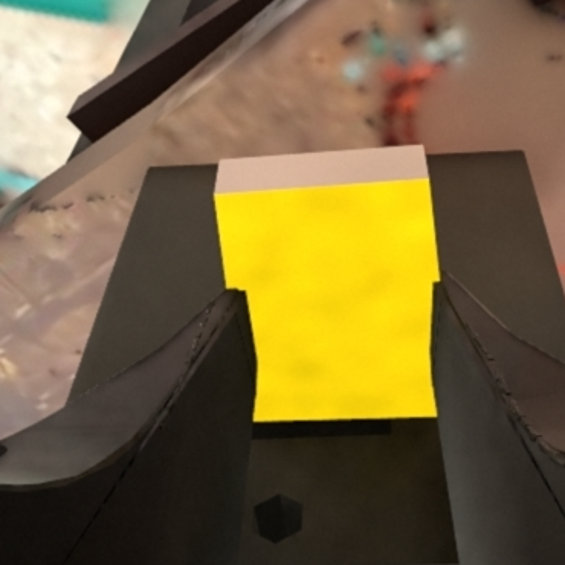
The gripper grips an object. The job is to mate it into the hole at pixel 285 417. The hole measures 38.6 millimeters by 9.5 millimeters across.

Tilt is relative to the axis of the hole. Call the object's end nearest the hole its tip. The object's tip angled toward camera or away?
away
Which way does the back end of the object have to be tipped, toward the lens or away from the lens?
Away from the lens
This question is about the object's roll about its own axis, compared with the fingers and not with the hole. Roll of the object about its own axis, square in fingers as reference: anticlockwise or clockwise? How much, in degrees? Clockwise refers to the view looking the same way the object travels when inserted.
1° anticlockwise
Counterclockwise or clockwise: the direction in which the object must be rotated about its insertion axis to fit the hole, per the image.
clockwise
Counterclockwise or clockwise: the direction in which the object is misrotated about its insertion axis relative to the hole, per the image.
counterclockwise
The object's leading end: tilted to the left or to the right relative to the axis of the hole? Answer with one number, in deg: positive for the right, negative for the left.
-3
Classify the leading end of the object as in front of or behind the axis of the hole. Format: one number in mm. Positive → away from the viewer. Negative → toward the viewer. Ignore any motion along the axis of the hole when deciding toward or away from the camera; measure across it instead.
0
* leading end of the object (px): (348, 399)
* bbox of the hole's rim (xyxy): [177, 393, 391, 442]
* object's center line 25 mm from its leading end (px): (348, 300)
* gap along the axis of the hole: 2 mm
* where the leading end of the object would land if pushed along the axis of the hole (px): (349, 407)
